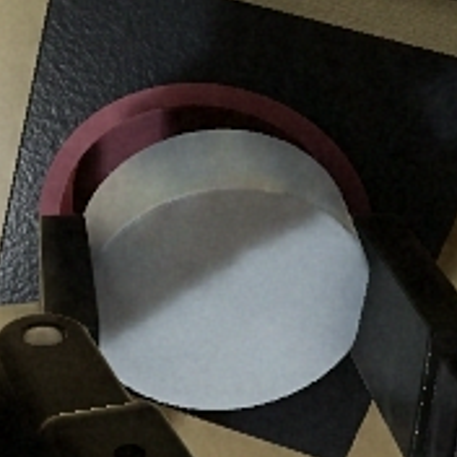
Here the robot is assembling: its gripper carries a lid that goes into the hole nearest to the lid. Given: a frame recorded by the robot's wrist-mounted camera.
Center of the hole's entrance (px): (198, 240)
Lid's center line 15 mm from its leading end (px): (223, 301)
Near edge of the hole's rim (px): (236, 110)
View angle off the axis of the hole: 29°
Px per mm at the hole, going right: 5.9
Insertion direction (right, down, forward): [0.31, -0.44, 0.84]
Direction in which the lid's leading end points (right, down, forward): [0.05, -0.56, 0.83]
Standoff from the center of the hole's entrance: 7 mm
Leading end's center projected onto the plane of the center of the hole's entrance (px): (215, 225)
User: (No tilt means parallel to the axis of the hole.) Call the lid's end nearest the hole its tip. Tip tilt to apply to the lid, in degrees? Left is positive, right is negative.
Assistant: -16°
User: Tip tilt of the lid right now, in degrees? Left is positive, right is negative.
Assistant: +16°
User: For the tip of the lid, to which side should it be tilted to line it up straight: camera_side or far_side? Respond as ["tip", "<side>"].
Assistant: ["tip", "far_side"]
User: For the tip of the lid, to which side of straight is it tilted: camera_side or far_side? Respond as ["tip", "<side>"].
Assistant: ["tip", "camera_side"]
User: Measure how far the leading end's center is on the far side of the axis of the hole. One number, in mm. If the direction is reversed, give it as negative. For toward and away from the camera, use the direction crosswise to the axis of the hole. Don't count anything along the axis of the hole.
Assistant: -4
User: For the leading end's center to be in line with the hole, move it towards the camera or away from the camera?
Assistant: Away
